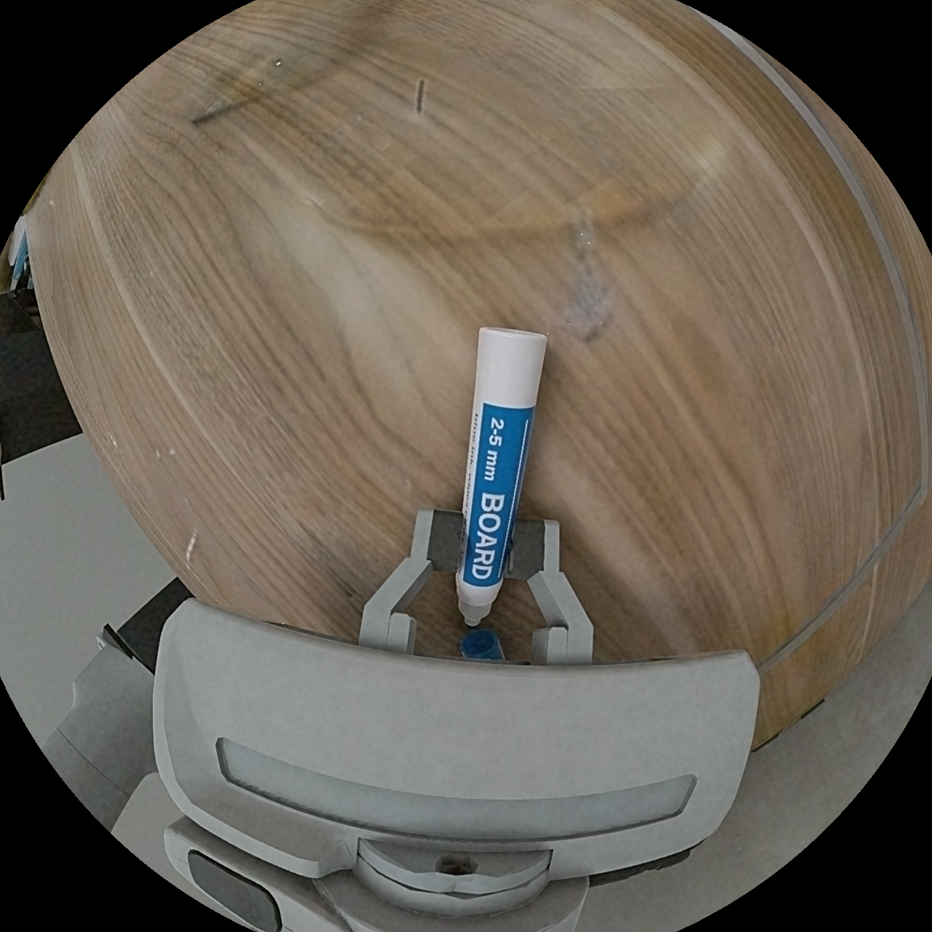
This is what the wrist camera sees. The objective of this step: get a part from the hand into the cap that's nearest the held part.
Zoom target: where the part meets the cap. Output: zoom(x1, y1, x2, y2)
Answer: zoom(420, 570, 530, 680)
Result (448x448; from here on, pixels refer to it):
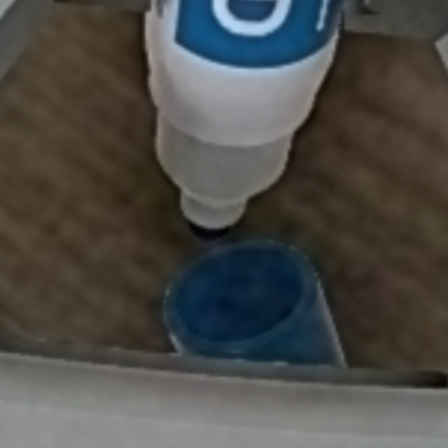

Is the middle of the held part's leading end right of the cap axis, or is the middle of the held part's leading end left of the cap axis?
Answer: left

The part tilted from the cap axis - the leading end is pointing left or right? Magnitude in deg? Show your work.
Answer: Leading end at [206, 240]
30 mm back along its center line: [238, 42]
If it were straight, that would be at [124, 19]
The difference has a component of 97.8 px right
At about 10.78 px/mm, that's 97.8 / 10.78 = 9.1 mm
Its back end leans asin(9.1 / 30) = 18° that way, so its leading end points left
Final answer: left, 18 degrees

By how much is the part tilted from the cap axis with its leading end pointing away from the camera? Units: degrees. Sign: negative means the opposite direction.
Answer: 14
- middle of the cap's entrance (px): [239, 293]
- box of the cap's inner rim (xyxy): [175, 248, 303, 341]
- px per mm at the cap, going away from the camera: 6.1
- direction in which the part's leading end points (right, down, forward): [-0.09, 0.90, 0.43]
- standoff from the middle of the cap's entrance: 10.6 mm
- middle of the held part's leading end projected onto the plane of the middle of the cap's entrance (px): [231, 305]
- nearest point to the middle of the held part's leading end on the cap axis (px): [215, 228]
